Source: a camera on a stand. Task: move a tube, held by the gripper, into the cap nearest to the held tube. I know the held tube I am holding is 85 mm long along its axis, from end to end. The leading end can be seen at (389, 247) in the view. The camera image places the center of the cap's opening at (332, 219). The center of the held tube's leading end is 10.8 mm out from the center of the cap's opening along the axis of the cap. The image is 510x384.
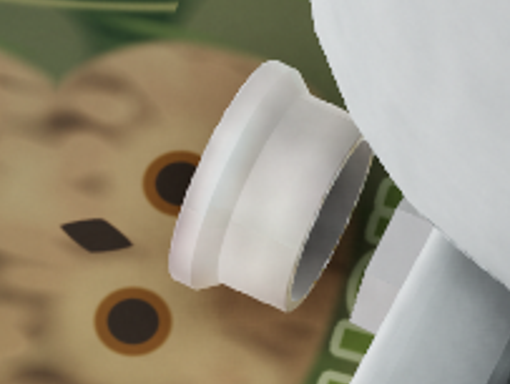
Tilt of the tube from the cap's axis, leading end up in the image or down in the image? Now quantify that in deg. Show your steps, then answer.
Leading end at (389, 247)
10 mm back along its center line: (458, 279)
If it were straight, that would be at (458, 279)
The difference has a component of 0.1 px down in the image
At about 7.61 px/mm, that's 0.1 / 7.61 = 0.0 mm
Its rear end leans asin(0.0 / 10) = 0° that way
=> 0°

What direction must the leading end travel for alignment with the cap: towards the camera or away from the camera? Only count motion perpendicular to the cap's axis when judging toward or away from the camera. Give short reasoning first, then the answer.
Leading end at (389, 247), cap at (332, 219)
Gap along the axis ≈ 10.8 mm
Pushed straight in, it lands at (316, 214)
Its miss has a component of 16.6 px towards the camera
Scale that way ≈ 1.21 px/mm
Offset = 16.6 / 1.21 = 13.7 mm
=> away

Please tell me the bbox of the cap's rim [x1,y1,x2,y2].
[291, 136, 372, 301]

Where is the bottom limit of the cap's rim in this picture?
(293, 302)

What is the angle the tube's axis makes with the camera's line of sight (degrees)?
82
